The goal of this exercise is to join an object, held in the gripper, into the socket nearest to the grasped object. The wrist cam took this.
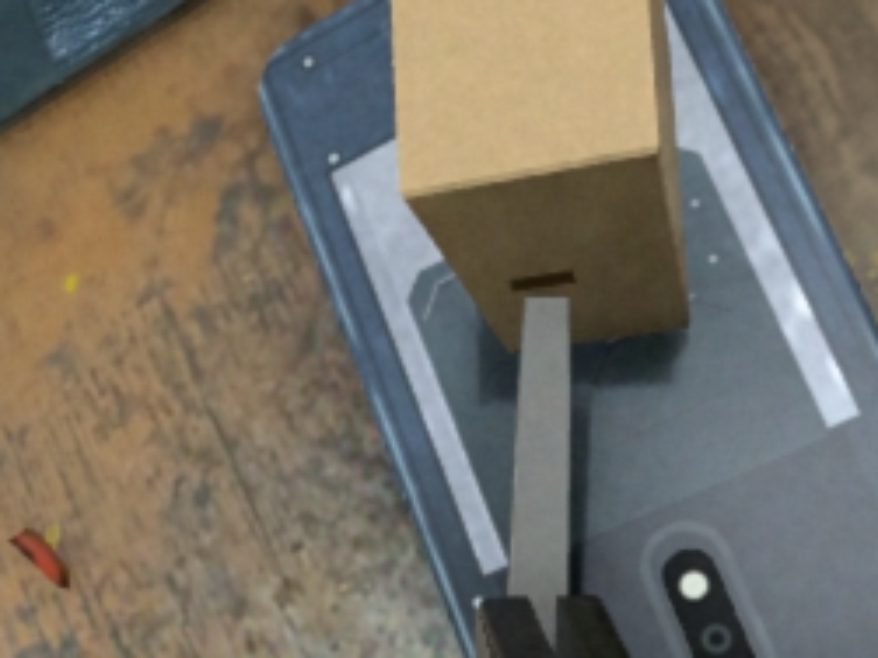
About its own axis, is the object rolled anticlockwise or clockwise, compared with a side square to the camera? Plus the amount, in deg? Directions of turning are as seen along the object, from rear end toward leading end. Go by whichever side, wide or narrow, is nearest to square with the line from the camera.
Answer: Can't tell exactly from this view: somewhere between 35° clockwise and 5° clockwise. A closer look or another angle would help.
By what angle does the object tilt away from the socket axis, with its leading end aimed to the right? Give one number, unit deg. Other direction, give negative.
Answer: 5
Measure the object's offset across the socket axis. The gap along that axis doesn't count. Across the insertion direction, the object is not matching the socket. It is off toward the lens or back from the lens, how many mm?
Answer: Toward the lens, 6 mm.
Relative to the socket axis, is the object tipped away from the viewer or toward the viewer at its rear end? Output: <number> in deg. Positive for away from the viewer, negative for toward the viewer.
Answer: 20
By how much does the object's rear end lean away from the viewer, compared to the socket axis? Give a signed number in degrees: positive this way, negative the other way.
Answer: 20
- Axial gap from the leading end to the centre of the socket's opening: 5 mm
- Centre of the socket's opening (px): (541, 281)
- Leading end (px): (546, 297)
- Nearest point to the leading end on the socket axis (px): (543, 314)
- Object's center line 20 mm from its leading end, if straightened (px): (554, 440)
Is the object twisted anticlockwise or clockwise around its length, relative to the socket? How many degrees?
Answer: Unclear from this view: probably between 41° clockwise and 11° clockwise. A closer look or another angle would help.
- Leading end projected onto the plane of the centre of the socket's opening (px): (544, 263)
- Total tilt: 21°
